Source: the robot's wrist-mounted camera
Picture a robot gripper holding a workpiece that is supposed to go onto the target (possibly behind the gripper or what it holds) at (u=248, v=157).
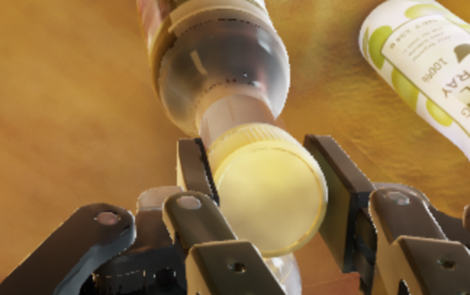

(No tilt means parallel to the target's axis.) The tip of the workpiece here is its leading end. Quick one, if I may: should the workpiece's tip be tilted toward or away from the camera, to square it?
Toward

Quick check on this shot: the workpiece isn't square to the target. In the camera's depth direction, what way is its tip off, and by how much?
Away from the camera, 18°

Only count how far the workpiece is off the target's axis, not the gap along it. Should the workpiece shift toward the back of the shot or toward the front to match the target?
Toward the front

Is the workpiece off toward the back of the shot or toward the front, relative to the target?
Toward the back

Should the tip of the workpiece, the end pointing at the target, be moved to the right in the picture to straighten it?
Yes

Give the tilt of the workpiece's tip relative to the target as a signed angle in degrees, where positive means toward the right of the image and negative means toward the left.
-5°

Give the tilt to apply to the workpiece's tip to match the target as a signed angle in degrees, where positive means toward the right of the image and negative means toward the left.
+5°
